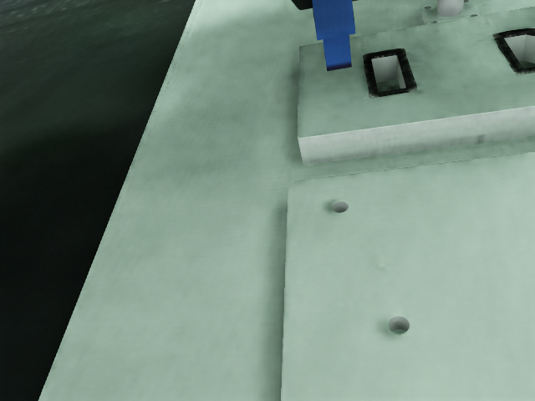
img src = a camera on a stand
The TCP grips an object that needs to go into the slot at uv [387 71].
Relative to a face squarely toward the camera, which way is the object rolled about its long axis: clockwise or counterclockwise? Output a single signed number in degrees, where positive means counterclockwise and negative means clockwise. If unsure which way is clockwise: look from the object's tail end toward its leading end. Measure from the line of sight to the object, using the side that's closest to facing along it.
3
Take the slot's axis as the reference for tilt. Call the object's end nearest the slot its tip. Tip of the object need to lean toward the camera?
Yes
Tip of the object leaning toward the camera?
No
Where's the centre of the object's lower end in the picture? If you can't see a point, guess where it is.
[335, 49]
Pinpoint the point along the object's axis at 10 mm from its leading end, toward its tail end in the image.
[331, 14]
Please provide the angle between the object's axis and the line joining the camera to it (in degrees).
57°
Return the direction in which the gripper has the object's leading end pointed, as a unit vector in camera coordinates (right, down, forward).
[0.19, 0.64, 0.74]
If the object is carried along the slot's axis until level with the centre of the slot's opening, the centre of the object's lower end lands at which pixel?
[339, 79]
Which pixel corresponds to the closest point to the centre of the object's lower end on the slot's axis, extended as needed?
[386, 40]
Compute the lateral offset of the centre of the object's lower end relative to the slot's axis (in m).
0.0133 m
